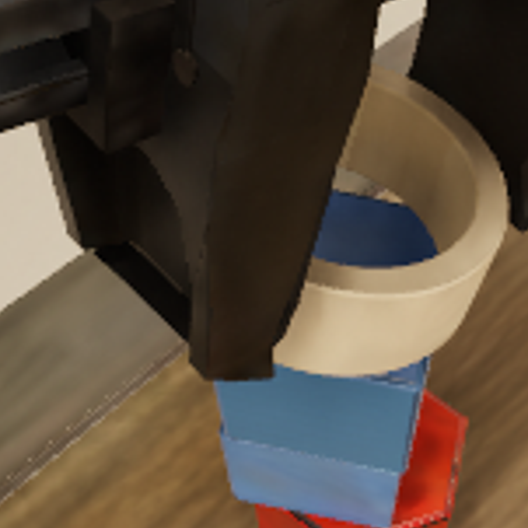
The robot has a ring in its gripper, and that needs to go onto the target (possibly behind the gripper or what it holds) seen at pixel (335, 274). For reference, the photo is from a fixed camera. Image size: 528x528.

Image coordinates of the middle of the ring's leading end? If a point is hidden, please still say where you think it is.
[321, 250]
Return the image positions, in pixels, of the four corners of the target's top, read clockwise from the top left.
[256, 168], [460, 212], [422, 391], [198, 344]
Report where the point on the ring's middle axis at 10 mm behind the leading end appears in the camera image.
[337, 194]
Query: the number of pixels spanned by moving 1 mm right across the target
7.3
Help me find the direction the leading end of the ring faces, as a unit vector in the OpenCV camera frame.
[-0.29, 0.54, 0.79]
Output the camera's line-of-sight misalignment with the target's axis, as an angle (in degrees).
33°
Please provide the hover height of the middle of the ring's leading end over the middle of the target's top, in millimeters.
7.6 mm
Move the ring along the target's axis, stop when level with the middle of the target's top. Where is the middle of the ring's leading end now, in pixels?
[321, 282]
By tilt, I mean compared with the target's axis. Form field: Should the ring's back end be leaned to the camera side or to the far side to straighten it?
The back end should be leaned 9° to the camera side.
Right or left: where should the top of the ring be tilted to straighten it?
left
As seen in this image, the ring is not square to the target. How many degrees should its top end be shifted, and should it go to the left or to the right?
12 degrees, to the left
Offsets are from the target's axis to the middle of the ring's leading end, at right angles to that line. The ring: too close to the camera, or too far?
Too close
